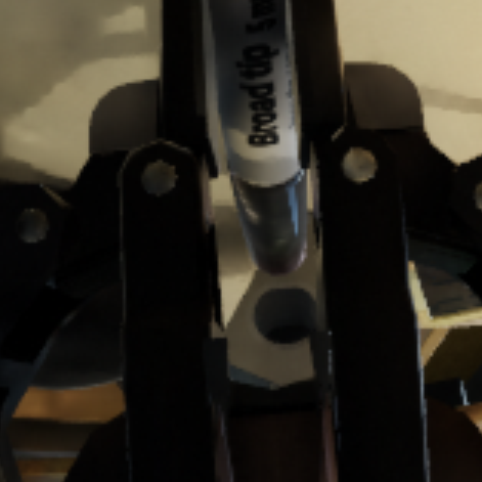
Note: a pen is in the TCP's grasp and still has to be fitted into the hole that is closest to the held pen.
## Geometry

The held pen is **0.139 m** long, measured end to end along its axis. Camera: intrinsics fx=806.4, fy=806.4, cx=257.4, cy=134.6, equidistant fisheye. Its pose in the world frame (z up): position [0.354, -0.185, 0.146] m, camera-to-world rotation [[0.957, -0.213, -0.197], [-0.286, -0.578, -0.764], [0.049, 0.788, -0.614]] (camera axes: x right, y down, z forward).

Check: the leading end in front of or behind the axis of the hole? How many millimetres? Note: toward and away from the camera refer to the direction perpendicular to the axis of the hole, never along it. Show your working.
Leading end at (277, 252), hole at (286, 314)
Gap along the axis ≈ 25.6 mm
Pushed straight in, it lands at (283, 292)
Its miss has a component of 22.3 px away from the viewer
Scale that way ≈ 2.87 px/mm
Offset = 22.3 / 2.87 = 7.8 mm
Answer: behind, 7.8 mm
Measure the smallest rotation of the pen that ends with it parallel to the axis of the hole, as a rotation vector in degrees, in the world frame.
[-3, 1, 1]
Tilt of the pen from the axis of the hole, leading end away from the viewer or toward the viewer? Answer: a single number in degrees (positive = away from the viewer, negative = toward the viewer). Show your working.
If it were straight, the pen would be seen about 30° from end-on
It's seen about 27° from end-on
Its back end leans 30 - 27 = 3° toward the viewer, so its leading end points away from the viewer
Answer: 3
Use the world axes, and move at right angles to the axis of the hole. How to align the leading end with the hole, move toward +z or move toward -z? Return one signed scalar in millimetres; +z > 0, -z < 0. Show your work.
Move to the right ≈ 0.0 mm, along [0.98, -0.20, -0.05]
Move away from the viewer ≈ -7.8 mm, along [-0.05, 0.01, -1.00]
z: 0.0 × -0.05 + -7.8 × -1.0 = 7.8 mm
Answer: 7.8
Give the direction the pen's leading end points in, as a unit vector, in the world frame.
[-0.21, -0.98, -0.05]
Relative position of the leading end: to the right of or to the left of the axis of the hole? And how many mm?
0.0 mm
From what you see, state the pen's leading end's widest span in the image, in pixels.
54 px
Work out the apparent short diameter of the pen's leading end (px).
48 px
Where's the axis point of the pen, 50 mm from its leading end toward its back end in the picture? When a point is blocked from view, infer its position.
(267, 157)
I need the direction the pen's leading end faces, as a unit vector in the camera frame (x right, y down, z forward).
[0.07, 0.57, 0.82]
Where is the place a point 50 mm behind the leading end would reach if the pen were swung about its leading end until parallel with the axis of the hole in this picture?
(264, 148)
